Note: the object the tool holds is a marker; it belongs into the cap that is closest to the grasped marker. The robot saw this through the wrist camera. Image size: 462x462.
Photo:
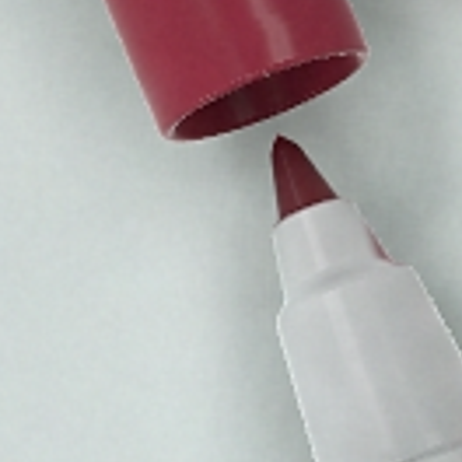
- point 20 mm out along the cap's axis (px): (383, 367)
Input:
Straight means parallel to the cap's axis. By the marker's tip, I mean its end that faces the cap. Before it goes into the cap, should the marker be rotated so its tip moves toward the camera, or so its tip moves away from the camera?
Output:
It should be rotated so its tip moves toward the camera.
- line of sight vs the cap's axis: 79 degrees
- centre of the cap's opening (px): (267, 98)
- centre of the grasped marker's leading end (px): (277, 133)
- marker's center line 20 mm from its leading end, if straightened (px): (392, 401)
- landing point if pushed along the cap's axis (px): (263, 100)
